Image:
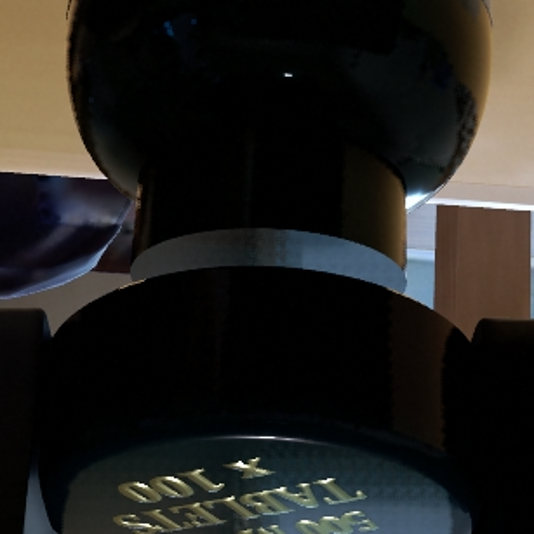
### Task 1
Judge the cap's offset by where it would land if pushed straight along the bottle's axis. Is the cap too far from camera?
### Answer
No
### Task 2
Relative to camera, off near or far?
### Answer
Near
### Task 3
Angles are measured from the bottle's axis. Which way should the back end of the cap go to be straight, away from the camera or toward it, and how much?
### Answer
Away from the camera, 10.4 degrees.
